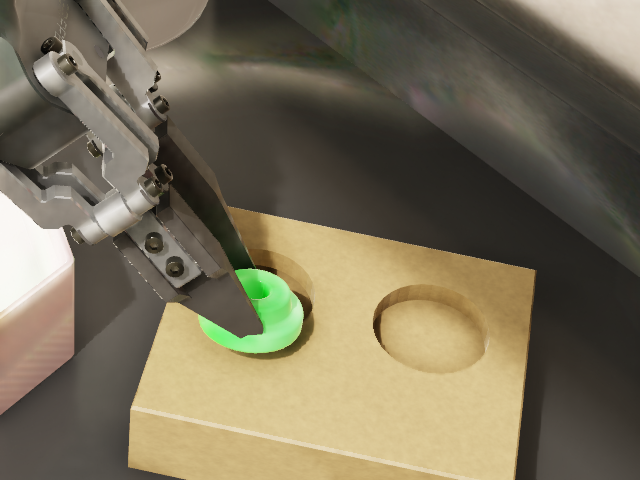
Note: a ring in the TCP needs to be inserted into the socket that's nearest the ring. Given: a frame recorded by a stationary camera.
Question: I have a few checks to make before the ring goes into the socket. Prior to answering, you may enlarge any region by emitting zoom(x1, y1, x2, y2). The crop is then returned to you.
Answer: zoom(80, 160, 400, 480)
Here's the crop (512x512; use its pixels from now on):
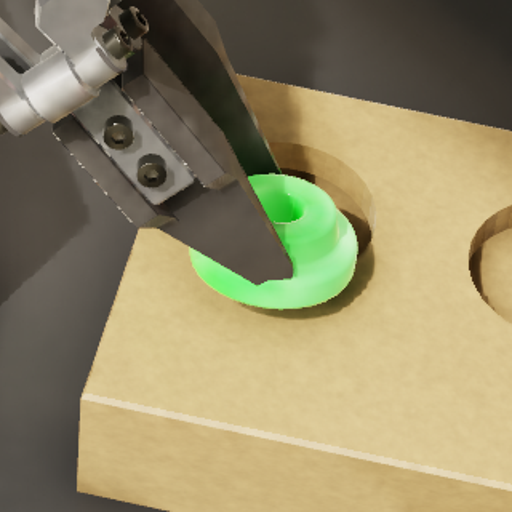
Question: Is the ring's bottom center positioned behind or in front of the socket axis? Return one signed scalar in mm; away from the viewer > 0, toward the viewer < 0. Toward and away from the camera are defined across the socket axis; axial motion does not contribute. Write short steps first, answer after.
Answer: Bottom at (271, 259), socket at (283, 209)
Gap along the axis ≈ 5.4 mm
Pushed straight in, it lands at (269, 277)
Its miss has a component of 68.8 px toward the viewer
Scale that way ≈ 3.69 px/mm
Offset = 68.8 / 3.69 = 18.6 mm
=> -18.6
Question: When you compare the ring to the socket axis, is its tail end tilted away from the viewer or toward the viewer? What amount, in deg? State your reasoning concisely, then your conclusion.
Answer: Bottom at (271, 259)
10 mm back along its center line: (277, 218)
If it were straight, that would be at (276, 225)
The difference has a component of 8.1 px away from the viewer
At about 3.79 px/mm, that's 8.1 / 3.79 = 2.1 mm
Its tail end leans asin(2.1 / 10) = 12° that way, so its bottom points toward the viewer
=> away, 12°
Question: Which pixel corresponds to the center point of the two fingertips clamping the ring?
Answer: (285, 234)
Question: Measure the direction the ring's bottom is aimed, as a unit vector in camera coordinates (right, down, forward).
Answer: [-0.14, 0.83, 0.54]
